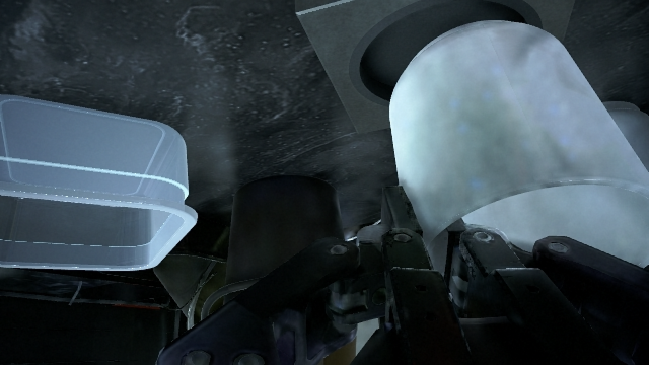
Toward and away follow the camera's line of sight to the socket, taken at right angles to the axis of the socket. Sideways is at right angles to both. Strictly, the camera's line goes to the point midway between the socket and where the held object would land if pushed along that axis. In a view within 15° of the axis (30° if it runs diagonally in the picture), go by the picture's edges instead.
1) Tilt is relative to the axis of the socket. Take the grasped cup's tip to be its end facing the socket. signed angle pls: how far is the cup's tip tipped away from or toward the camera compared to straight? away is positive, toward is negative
+19°

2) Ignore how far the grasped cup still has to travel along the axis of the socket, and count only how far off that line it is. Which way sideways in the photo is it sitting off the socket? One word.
right

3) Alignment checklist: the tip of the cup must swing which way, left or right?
right

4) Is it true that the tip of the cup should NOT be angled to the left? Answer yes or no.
yes
